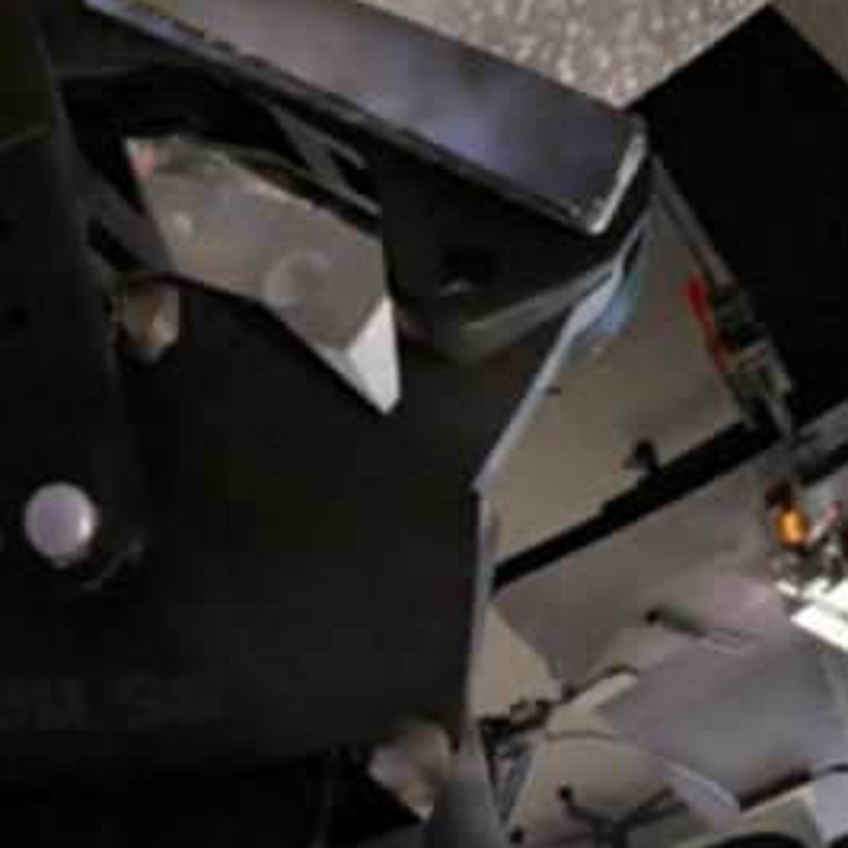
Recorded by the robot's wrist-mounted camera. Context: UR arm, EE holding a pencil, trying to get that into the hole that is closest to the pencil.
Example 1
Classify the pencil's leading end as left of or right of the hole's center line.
Right
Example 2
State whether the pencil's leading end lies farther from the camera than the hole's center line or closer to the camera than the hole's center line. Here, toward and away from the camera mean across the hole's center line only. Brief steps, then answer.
Leading end at (142, 165), hole at (163, 237)
Gap along the axis ≈ 13.8 mm
Pushed straight in, it lands at (178, 216)
Its miss has a component of 8.4 px farther from the camera
Scale that way ≈ 3.05 px/mm
Offset = 8.4 / 3.05 = 2.8 mm
Answer: Farther
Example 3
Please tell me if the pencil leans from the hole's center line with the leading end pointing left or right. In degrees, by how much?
0°
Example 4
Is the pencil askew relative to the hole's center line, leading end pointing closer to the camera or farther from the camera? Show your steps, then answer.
Leading end at (142, 165)
10 mm back along its center line: (117, 129)
If it were straight, that would be at (114, 125)
The difference has a component of 4.3 px closer to the camera
At about 2.74 px/mm, that's 4.3 / 2.74 = 1.6 mm
Its tail end leans asin(1.6 / 10) = 9° that way, so its leading end points farther from the camera
Answer: Farther
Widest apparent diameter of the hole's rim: 63 px
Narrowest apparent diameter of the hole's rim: 36 px
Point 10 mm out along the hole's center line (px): (137, 200)
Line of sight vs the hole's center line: 55°
